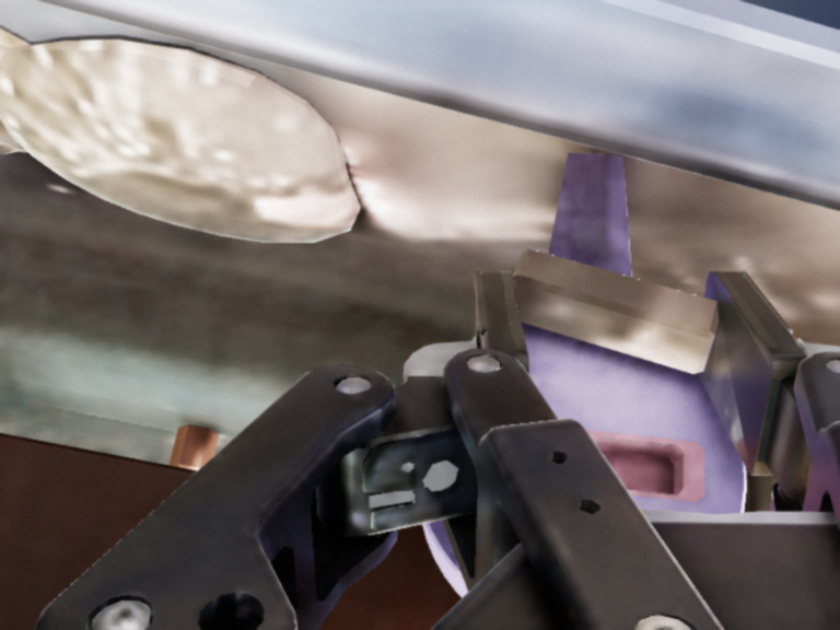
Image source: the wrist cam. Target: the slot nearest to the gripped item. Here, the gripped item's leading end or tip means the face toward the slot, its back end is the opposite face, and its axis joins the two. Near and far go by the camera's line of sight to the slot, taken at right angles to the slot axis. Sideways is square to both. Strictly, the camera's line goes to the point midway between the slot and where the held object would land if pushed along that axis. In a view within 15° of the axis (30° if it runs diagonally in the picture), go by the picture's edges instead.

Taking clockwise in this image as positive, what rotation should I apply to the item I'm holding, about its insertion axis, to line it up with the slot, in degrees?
-14.1°
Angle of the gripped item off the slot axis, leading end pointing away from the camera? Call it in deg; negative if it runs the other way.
-8.9
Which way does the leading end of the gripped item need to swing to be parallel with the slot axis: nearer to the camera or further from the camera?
further
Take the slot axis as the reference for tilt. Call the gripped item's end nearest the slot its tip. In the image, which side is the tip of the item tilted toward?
Right
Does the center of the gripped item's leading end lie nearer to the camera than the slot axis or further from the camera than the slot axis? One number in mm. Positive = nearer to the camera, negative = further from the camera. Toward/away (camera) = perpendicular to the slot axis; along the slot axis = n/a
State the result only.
-25
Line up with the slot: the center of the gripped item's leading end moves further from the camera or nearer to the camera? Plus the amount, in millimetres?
nearer, 25 mm
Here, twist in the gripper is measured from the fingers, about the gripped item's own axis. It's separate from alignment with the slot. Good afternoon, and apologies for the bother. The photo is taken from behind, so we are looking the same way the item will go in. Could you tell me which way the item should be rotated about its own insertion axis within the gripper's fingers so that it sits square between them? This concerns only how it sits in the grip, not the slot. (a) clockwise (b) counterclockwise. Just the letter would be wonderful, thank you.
b
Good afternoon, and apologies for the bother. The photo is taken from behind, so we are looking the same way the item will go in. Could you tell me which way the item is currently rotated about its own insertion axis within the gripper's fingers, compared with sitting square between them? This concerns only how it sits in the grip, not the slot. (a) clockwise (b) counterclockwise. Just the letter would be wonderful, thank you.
a
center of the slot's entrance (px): (577, 458)
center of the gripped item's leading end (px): (608, 332)
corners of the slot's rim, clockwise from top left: (476, 422), (683, 445), (683, 495), (471, 471)
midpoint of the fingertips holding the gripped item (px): (603, 317)
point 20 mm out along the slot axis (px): (590, 423)
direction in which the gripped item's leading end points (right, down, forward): [0.04, 0.58, 0.81]
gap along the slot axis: 4 mm
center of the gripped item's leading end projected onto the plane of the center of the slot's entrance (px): (605, 339)
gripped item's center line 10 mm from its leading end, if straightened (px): (615, 309)
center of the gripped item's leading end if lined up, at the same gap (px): (579, 452)
